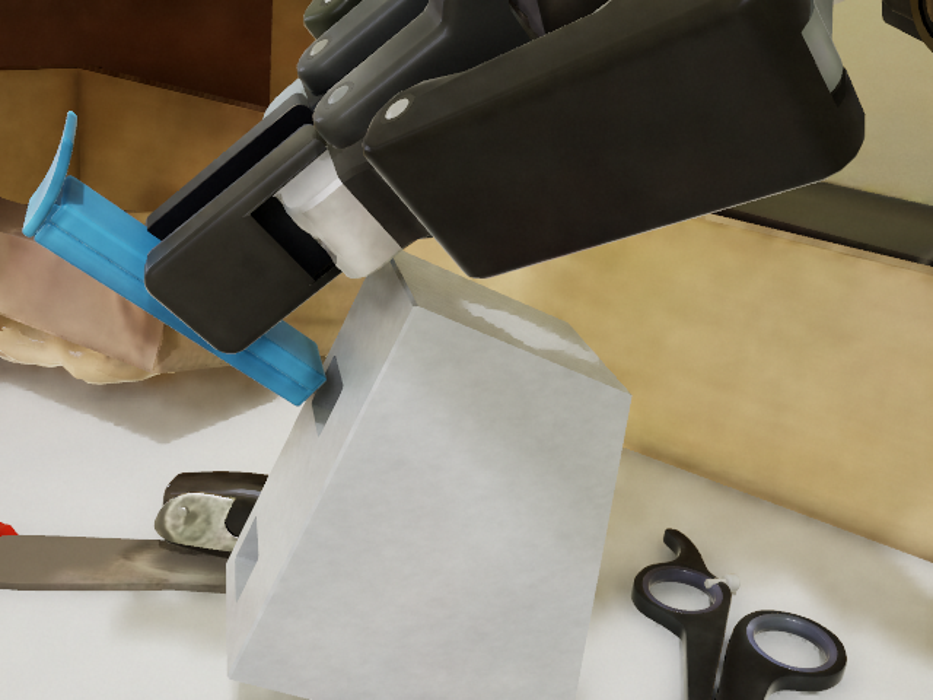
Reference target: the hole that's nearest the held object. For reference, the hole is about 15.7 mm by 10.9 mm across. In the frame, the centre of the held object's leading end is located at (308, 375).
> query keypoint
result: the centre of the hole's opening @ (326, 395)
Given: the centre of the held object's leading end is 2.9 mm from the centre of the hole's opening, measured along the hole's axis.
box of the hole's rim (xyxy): [311, 353, 343, 439]
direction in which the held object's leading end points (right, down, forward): [0.66, 0.52, 0.54]
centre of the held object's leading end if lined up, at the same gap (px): (312, 389)
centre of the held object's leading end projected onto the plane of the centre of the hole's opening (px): (322, 380)
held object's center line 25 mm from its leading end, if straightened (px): (180, 327)
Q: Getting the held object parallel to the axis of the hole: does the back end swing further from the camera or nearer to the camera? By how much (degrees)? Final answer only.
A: 14° further
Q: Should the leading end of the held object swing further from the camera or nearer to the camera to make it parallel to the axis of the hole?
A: nearer
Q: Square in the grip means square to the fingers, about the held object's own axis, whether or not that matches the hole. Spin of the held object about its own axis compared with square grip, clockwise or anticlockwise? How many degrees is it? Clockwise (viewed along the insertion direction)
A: 1° anticlockwise
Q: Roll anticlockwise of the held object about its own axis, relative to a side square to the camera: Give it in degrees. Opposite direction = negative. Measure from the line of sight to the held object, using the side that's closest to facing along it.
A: -22
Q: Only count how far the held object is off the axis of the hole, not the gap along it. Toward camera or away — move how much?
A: 7 mm toward the camera.
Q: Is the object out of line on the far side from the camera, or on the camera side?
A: On the far side from the camera, 7 mm.
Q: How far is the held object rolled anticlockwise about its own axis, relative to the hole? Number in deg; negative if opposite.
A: -6
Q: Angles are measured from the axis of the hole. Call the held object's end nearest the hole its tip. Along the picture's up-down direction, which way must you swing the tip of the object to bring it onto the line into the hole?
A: Upward
